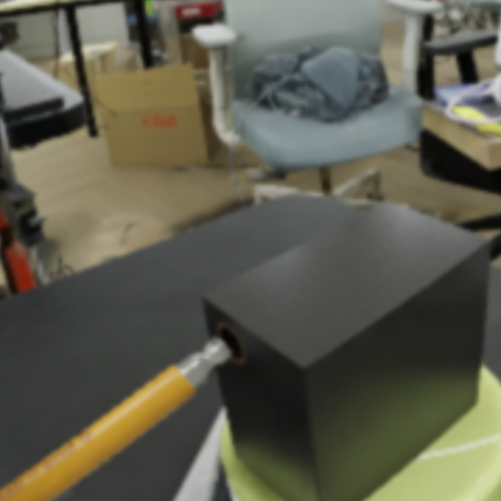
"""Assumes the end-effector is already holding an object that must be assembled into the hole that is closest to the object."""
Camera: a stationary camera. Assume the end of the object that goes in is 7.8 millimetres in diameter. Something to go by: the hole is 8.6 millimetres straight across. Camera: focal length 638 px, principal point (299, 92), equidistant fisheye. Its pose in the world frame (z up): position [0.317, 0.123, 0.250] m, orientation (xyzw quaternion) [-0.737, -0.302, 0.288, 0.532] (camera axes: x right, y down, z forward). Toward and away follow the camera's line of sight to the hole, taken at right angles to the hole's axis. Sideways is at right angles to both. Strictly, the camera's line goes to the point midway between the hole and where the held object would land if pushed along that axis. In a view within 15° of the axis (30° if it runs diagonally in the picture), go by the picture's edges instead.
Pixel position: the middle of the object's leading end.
(225, 346)
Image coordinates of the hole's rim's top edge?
(221, 326)
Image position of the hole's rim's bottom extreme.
(240, 359)
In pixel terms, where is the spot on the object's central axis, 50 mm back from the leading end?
(45, 482)
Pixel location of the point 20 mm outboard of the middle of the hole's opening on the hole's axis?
(153, 383)
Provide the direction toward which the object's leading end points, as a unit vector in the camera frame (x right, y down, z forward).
[0.73, -0.52, 0.44]
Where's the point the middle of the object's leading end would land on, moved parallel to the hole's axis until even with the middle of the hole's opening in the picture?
(233, 342)
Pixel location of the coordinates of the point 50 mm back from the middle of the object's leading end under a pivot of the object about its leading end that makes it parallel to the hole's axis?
(15, 449)
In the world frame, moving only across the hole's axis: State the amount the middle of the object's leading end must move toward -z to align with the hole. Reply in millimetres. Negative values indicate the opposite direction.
+1.0
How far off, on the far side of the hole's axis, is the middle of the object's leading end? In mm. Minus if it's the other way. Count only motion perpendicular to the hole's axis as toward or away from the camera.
-1.6
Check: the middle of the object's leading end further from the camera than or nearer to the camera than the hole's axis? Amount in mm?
nearer, 1.6 mm
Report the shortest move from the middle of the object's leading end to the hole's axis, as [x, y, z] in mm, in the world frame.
[-1.3, 0.0, -1.0]
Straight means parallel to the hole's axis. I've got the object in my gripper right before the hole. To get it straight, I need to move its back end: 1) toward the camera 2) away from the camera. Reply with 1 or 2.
1
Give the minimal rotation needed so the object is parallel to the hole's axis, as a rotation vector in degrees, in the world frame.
[-17, 0, 4]
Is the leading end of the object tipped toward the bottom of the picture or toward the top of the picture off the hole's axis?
up
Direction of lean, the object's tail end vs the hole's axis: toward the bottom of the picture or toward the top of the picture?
down
